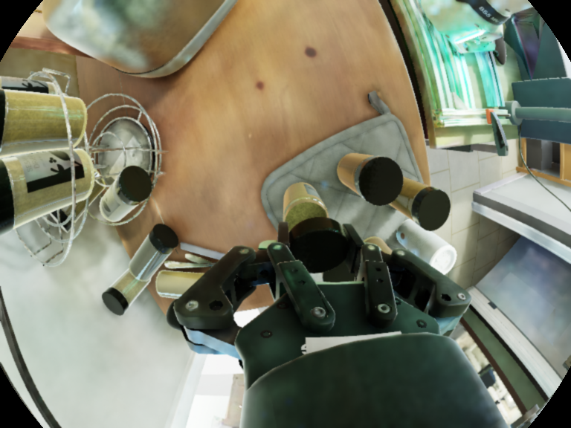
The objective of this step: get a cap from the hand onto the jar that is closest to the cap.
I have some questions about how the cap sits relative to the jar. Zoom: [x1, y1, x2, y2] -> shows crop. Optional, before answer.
[270, 190, 370, 290]
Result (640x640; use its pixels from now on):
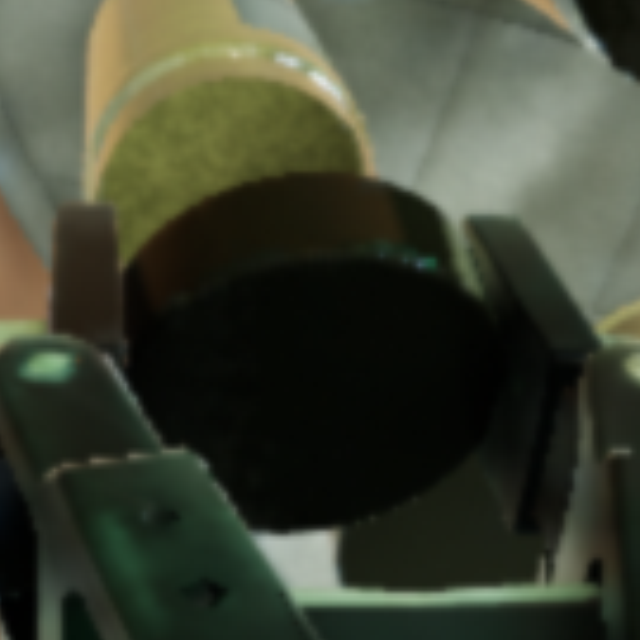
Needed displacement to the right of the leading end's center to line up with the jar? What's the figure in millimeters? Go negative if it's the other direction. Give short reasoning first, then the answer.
Leading end at [295, 324], jar at [233, 196]
Gap along the axis ≈ 42.9 mm
Pushed straight on, it lands at [259, 194]
Its miss has a component of 25.7 px to the right
Scale that way ≈ 7.0 px/mm
Offset = 25.7 / 7.0 = 3.7 mm
Answer: -3.7
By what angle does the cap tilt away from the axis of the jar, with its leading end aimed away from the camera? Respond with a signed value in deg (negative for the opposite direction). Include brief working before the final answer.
If it were straight, the cap would be seen about 26° from end-on
It's seen about 44° from end-on
Its back end leans 44 - 26 = 18° further from the camera, so its leading end points nearer to the camera
Answer: -18
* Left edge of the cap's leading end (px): [110, 365]
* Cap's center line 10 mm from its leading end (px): [308, 386]
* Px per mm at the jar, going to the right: 7.0
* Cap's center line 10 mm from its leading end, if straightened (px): [306, 363]
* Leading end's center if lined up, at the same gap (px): [263, 326]
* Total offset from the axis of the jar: 3.7 mm
